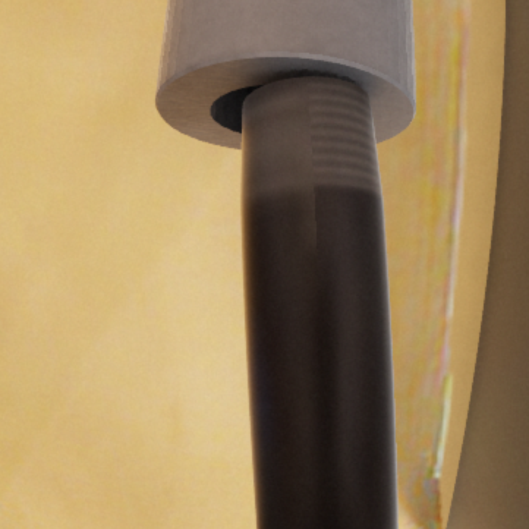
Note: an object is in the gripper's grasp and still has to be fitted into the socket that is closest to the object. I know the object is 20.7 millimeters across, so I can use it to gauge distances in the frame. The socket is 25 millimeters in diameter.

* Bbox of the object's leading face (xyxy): [242, 76, 370, 129]

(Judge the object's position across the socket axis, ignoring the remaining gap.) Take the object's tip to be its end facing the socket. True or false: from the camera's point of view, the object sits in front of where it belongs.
True
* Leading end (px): (306, 105)
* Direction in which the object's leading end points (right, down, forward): [-0.05, -1.00, 0.01]
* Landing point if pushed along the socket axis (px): (306, 95)
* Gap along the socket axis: 1.6 mm

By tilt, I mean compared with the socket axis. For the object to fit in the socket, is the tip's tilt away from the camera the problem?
Yes
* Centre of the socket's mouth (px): (285, 115)
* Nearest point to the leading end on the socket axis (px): (284, 123)
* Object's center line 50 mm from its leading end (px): (323, 440)
